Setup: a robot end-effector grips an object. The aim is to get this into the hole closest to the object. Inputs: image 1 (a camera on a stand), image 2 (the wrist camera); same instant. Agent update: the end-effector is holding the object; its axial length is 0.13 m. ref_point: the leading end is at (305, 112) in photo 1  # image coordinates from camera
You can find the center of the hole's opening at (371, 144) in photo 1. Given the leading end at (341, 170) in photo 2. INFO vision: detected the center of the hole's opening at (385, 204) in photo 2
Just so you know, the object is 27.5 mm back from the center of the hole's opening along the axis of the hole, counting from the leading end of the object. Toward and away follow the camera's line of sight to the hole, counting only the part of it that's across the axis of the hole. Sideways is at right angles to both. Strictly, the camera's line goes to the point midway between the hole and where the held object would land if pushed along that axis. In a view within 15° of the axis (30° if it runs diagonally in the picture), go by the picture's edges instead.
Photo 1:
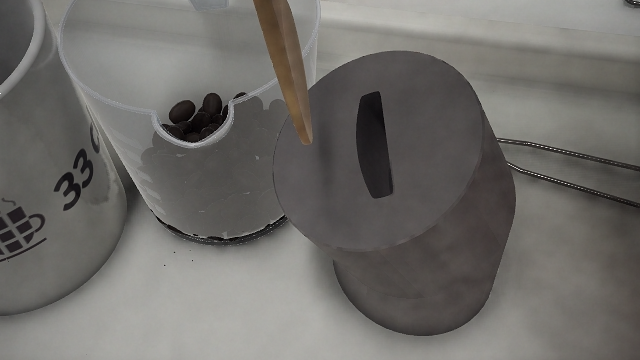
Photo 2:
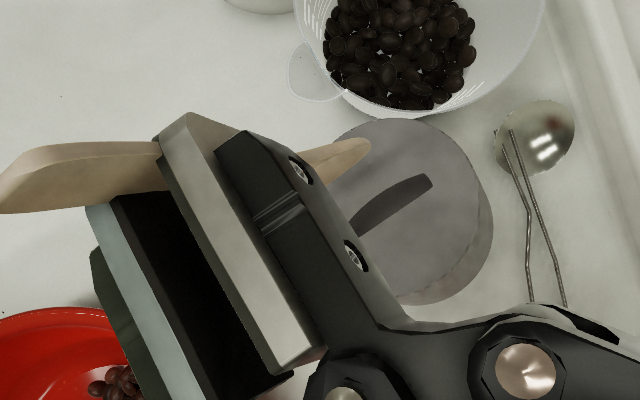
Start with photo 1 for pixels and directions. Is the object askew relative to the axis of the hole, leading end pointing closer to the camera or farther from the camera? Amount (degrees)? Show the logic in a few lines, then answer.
Leading end at (305, 112)
30 mm back along its center line: (283, 48)
If it were straight, that would be at (248, 46)
The difference has a component of 19.9 px closer to the camera
At about 3.18 px/mm, that's 19.9 / 3.18 = 6.3 mm
Its back end leans asin(6.3 / 30) = 12° that way, so its leading end points farther from the camera
Answer: Farther, 12°

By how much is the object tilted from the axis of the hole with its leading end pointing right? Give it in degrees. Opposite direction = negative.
-11
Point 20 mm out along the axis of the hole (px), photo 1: (345, 109)
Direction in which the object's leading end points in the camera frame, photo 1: [0.15, 0.38, 0.91]
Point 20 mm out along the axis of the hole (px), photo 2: (368, 191)
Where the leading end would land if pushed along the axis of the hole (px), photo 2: (366, 191)
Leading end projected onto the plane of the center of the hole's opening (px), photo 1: (346, 160)

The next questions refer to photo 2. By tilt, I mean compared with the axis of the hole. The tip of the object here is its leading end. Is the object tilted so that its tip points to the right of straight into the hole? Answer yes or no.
no

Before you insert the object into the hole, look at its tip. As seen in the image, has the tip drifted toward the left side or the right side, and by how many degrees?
The left side, 3 degrees

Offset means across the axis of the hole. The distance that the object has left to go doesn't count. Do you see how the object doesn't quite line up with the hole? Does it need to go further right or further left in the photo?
It needs to go further right.

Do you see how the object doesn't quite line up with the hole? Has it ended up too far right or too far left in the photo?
It's ended up too far left.
